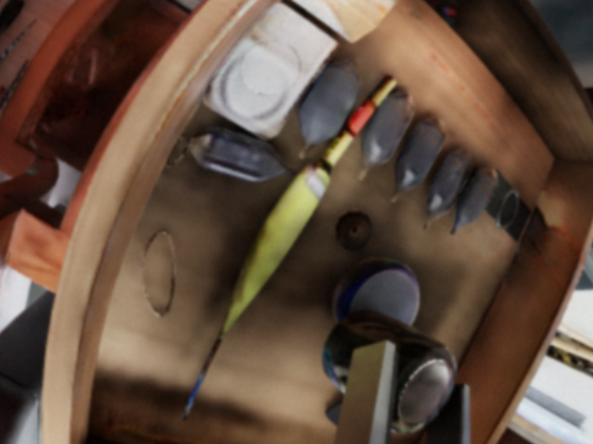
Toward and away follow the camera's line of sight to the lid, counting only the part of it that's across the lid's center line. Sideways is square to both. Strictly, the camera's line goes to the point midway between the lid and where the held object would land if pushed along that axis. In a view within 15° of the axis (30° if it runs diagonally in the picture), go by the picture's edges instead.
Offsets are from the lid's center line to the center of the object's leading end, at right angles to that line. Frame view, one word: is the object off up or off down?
down
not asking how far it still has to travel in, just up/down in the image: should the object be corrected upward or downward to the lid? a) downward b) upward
b
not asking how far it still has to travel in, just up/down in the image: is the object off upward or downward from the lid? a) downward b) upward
a
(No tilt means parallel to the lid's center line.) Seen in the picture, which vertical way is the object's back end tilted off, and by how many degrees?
Up, 7°
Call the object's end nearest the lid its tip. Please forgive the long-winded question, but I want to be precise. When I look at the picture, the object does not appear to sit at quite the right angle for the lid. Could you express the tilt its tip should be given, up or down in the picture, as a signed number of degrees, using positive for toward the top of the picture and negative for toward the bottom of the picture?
+7°
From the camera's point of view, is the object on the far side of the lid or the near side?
The near side
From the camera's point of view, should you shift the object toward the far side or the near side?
The far side
